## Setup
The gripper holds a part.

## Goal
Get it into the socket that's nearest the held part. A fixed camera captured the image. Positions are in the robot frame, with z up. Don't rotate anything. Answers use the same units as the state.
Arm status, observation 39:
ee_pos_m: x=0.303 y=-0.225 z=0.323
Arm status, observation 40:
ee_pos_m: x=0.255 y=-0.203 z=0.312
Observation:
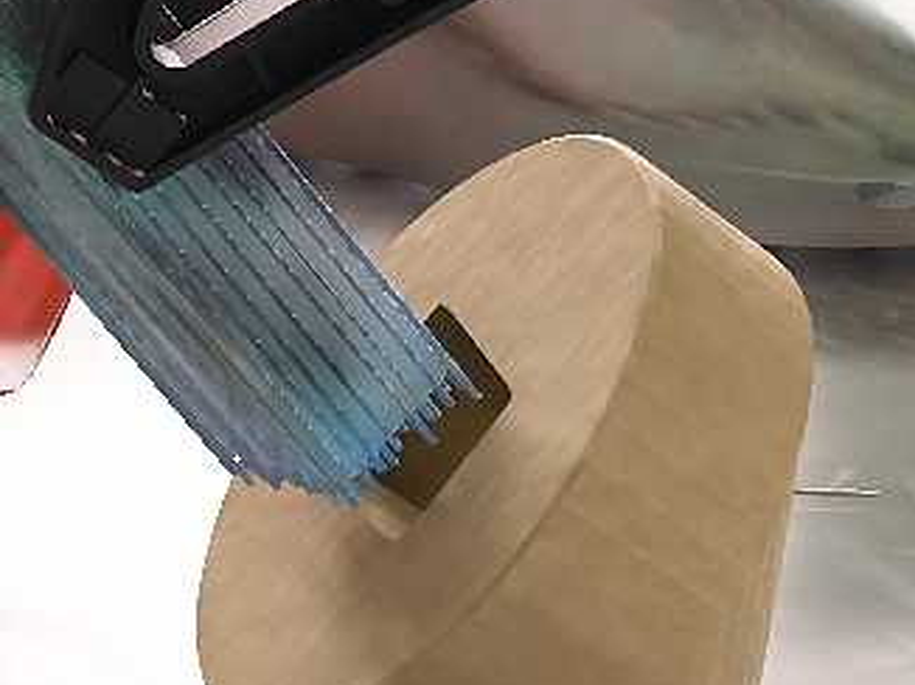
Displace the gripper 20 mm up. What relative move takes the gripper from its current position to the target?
x=0.000 y=0.000 z=0.020

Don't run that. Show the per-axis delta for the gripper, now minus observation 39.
x=-0.048 y=0.022 z=-0.011
